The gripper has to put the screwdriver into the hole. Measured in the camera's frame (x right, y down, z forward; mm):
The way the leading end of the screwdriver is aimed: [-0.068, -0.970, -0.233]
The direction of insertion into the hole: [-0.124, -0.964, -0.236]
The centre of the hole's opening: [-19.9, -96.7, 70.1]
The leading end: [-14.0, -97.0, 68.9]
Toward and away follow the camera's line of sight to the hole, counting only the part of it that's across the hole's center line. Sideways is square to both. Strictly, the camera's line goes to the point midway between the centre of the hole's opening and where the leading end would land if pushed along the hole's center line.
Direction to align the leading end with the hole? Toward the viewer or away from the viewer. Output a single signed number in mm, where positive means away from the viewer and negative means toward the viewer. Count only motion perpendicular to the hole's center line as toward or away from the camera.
+1.6
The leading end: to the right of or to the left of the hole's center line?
right
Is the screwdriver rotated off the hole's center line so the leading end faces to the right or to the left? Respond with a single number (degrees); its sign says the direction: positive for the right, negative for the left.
+3.2
